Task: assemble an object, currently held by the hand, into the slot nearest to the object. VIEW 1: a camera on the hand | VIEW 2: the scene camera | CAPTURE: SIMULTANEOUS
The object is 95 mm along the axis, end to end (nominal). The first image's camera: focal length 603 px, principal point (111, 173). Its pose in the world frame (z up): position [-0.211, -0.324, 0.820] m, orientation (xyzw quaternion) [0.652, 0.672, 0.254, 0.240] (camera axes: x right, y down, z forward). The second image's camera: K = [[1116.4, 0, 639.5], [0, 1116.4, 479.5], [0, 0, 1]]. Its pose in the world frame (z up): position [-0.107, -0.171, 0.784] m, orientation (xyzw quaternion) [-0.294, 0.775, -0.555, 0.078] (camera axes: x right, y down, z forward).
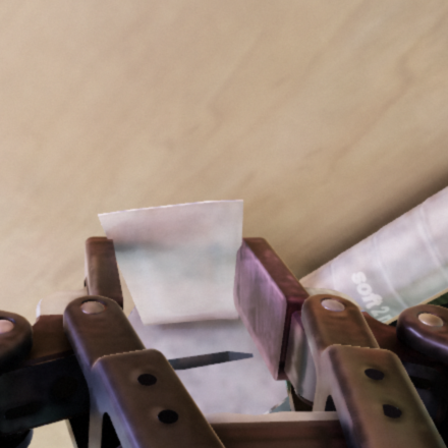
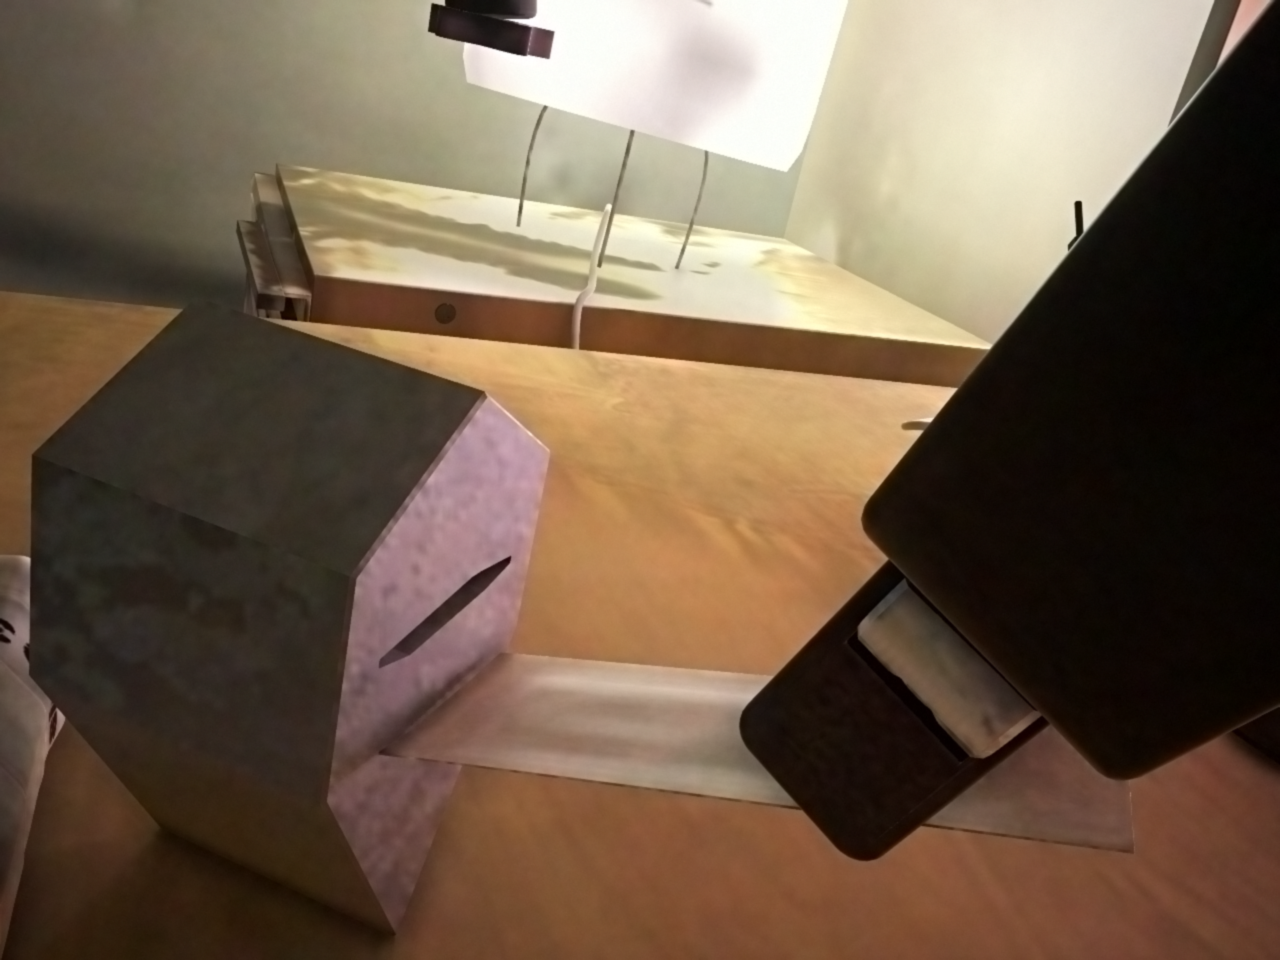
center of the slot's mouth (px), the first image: (197, 361)
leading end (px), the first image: (190, 321)
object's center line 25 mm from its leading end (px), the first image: (186, 299)
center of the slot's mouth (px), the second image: (452, 606)
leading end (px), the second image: (445, 700)
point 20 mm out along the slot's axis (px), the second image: (575, 653)
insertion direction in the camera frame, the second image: [-0.92, -0.31, 0.24]
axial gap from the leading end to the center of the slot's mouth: 1 mm
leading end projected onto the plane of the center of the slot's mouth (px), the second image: (438, 697)
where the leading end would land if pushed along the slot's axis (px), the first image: (191, 323)
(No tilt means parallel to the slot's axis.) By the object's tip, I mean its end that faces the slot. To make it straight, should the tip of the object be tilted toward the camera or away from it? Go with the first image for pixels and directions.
The tip should be tilted 18° toward the camera.
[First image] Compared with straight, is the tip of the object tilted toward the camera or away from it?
The tip is tilted 18° away from the camera.
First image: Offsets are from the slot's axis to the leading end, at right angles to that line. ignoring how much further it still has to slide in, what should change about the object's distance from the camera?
make it closer
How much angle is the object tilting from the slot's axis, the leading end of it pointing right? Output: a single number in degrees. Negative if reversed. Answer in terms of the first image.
0
